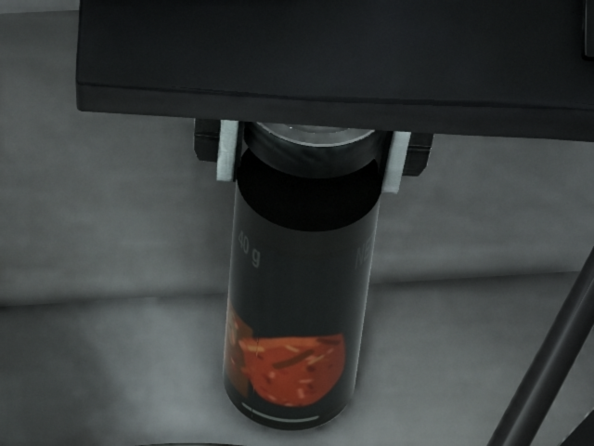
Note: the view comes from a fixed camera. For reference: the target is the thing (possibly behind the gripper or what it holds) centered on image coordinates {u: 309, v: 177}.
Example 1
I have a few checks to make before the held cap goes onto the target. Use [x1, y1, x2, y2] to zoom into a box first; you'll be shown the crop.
[170, 30, 450, 310]
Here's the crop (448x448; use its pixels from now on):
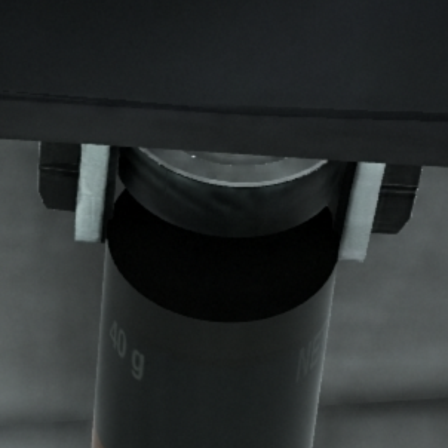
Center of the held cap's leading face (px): (228,153)
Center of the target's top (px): (223,236)
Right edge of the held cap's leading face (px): (344,166)
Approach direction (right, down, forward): [-0.07, 0.68, 0.73]
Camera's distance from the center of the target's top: 65.1 cm
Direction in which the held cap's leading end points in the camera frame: [-0.08, 0.68, 0.73]
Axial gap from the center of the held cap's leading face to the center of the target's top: 8.5 mm
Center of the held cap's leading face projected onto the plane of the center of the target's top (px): (225,188)
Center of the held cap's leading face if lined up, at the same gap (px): (226,201)
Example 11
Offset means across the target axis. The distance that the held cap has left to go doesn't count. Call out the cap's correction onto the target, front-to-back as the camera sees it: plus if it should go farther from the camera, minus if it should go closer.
-11.6 mm
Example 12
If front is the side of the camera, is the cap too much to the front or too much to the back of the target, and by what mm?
Too much to the back, 11.6 mm.
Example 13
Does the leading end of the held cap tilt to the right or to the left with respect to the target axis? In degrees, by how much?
Left, 1°
